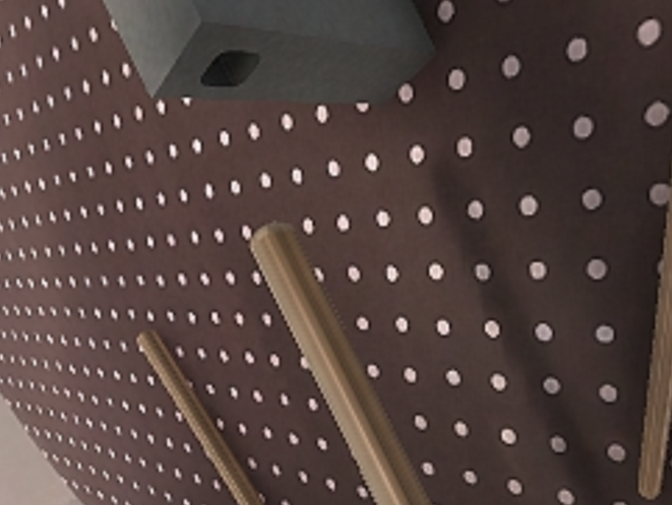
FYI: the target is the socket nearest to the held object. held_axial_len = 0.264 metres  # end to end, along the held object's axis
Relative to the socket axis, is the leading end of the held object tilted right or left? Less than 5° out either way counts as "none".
none
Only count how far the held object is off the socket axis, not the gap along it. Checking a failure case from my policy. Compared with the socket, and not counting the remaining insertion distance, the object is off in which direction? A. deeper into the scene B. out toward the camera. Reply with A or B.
A
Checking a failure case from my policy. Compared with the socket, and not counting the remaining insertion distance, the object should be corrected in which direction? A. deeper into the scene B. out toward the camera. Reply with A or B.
B
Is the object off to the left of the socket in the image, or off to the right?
It's off to the left.
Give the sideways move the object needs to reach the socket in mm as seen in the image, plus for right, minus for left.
+5.8 mm
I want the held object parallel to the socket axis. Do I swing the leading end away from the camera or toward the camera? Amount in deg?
0°
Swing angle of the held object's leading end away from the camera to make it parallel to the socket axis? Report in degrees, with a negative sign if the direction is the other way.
0
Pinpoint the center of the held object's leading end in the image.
[267, 228]
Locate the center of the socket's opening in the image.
[231, 69]
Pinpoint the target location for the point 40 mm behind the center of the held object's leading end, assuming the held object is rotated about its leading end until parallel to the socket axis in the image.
[376, 450]
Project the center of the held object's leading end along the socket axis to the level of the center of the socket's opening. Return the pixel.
[207, 106]
